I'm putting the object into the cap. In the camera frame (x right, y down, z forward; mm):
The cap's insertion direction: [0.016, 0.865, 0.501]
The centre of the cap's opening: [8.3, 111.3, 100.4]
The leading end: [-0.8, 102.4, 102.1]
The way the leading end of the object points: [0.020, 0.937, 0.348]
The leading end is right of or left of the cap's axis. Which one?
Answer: left
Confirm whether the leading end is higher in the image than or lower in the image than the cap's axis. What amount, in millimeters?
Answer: higher, 6 mm
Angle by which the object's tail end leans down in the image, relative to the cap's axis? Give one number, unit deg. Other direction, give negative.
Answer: -10
